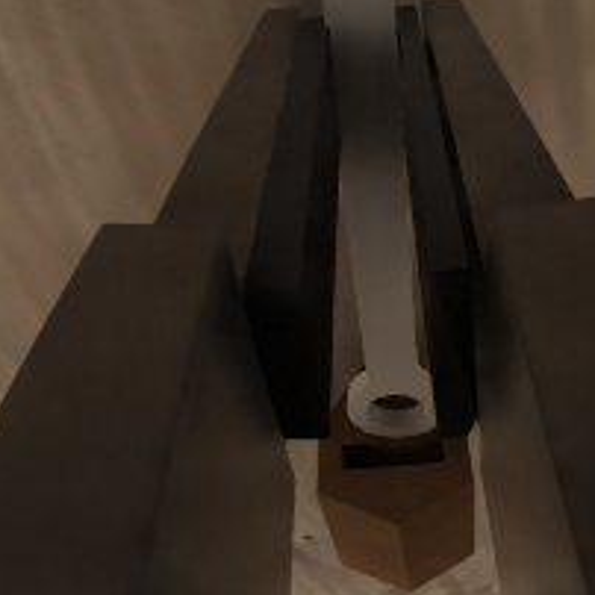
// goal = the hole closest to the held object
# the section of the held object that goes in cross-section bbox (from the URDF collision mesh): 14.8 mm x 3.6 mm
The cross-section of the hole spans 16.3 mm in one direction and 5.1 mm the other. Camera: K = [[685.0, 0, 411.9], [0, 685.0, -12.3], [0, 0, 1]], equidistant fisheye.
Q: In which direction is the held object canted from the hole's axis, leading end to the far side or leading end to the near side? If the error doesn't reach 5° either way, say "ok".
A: ok

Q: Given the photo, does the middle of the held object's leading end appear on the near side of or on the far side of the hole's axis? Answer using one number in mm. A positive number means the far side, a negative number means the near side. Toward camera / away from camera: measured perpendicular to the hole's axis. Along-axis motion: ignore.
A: +3.5

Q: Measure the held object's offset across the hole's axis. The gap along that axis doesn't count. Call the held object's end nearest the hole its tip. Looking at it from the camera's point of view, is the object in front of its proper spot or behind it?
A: behind

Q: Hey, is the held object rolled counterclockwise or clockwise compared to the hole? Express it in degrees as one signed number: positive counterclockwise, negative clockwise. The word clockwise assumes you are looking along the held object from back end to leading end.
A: -4

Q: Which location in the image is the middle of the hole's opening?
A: [392, 454]

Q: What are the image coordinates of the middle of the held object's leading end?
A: [399, 428]

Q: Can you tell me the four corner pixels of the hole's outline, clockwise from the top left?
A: [341, 444], [442, 437], [445, 461], [341, 469]

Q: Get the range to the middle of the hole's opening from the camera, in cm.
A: 11.7 cm

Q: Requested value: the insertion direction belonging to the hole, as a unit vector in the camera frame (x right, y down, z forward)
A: [0.07, 0.95, 0.30]

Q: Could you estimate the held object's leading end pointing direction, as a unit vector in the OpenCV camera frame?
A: [0.05, 0.95, 0.32]

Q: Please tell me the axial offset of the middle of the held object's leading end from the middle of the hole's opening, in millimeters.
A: 2.1

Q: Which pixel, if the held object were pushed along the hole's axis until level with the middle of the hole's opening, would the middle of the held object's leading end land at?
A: [400, 435]

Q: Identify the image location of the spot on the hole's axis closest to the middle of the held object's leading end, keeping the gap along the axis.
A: [391, 447]
